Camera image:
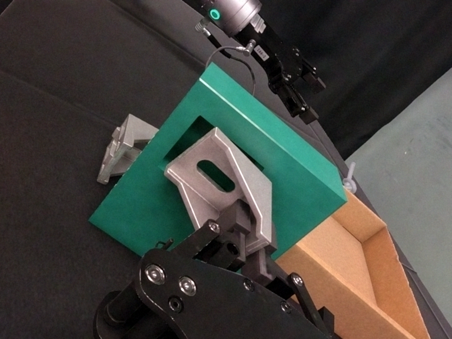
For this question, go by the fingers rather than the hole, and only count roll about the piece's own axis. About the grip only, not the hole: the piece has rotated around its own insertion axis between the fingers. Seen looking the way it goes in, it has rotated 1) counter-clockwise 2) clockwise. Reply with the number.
2

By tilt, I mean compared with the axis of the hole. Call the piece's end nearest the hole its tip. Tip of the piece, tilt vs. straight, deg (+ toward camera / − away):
9°

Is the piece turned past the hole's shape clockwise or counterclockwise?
clockwise

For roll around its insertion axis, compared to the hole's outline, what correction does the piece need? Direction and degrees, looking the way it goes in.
Counterclockwise 8°

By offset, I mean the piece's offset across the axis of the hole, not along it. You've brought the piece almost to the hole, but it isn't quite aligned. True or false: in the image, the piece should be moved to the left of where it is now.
True
